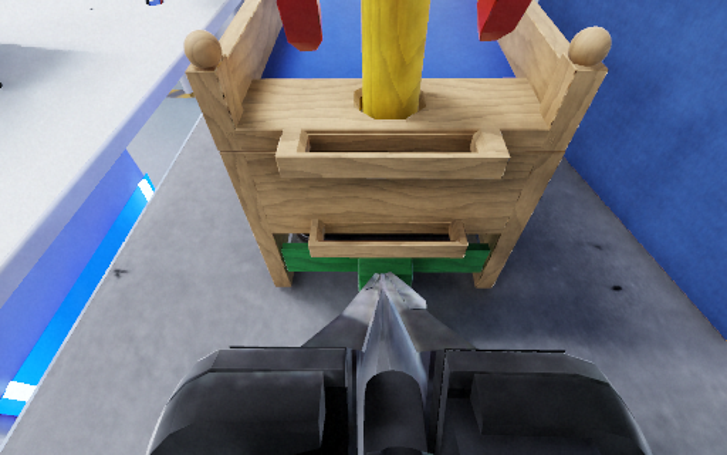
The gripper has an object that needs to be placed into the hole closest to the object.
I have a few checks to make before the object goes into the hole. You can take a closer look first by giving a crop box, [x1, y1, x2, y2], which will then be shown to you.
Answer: [200, 0, 580, 380]
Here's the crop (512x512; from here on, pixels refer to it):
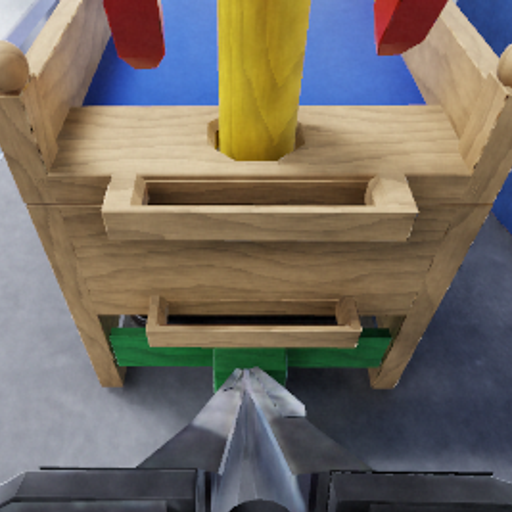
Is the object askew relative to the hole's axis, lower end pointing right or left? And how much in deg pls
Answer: 4° left
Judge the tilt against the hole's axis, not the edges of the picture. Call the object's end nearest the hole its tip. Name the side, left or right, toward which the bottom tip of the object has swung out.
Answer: left
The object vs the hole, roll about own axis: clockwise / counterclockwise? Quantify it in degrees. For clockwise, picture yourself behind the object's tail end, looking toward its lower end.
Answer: 5° counterclockwise
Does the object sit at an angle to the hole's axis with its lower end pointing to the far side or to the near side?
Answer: Far side
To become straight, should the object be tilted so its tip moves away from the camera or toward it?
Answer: It should be tilted so its tip moves toward the camera.
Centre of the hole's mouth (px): [257, 188]
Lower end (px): [267, 52]
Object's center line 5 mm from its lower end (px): [270, 29]
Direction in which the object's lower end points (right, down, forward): [-0.01, 0.17, 0.99]
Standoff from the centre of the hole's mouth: 26 mm
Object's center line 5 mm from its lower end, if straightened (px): [269, 17]
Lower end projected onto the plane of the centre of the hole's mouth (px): [259, 188]
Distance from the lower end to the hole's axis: 0 mm
